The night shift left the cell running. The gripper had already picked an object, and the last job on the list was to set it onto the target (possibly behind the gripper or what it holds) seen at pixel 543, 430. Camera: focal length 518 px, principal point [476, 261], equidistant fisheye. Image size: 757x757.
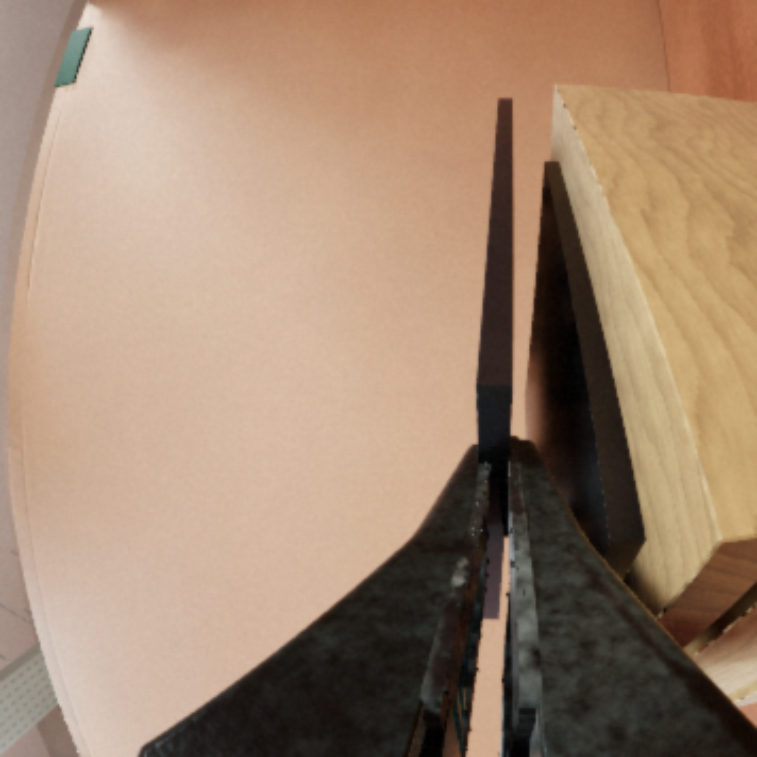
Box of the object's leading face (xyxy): [498, 98, 513, 619]
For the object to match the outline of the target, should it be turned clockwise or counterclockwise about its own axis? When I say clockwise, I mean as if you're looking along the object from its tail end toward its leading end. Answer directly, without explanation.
Counterclockwise
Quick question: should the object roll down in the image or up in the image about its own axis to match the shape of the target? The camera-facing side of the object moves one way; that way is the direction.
Up
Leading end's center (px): [508, 348]
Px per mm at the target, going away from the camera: 0.5
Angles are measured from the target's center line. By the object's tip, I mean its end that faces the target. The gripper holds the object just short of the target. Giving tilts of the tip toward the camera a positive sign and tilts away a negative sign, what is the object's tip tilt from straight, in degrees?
+1.6°
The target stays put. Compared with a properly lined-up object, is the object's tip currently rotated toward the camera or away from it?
The tip is rotated 1.6° toward the camera.
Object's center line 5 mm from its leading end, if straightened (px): [492, 347]
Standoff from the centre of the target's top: 10.5 mm
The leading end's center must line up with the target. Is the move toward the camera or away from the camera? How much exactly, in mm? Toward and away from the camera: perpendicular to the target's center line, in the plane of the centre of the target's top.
Can't tell exactly from this view: somewhere between 16.0 mm toward and 4.0 mm away. A closer look or another angle would help.
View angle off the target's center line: 83.9°
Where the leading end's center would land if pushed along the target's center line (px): [544, 349]
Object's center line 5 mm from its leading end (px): [492, 347]
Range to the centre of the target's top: 15.2 cm
